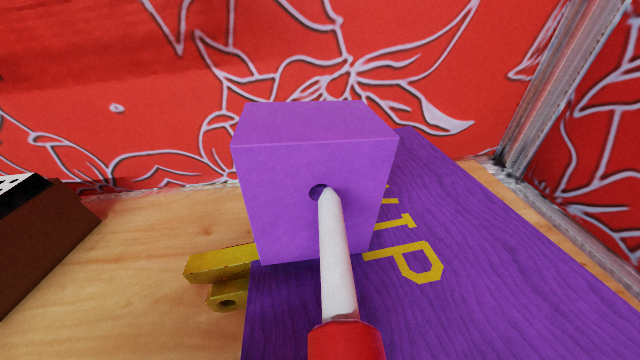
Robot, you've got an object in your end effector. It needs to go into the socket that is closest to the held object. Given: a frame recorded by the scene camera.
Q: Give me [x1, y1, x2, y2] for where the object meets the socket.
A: [250, 120, 390, 260]
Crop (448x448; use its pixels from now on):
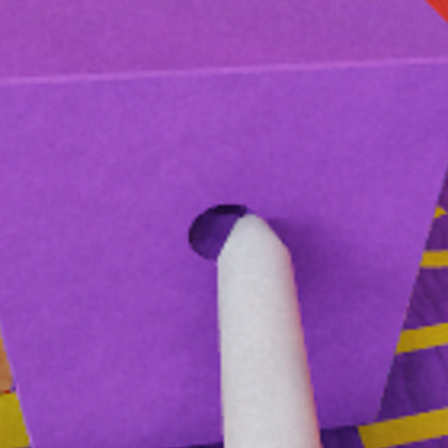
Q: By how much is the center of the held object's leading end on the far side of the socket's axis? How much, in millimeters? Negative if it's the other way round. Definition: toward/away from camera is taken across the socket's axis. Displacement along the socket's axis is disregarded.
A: -5
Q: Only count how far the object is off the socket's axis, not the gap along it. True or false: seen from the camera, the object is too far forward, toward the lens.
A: True
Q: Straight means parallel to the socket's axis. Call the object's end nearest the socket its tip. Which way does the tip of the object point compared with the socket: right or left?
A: Right
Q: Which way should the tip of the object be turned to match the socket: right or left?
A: Left
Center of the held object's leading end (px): (250, 226)
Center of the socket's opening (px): (225, 233)
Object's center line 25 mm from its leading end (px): (269, 419)
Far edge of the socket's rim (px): (232, 259)
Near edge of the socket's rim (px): (217, 205)
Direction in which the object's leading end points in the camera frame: [-0.03, -0.62, 0.78]
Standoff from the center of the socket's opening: 5 mm
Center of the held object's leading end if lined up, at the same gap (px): (232, 261)
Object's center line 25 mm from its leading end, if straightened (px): (305, 414)
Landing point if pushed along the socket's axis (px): (242, 199)
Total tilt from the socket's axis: 7 degrees
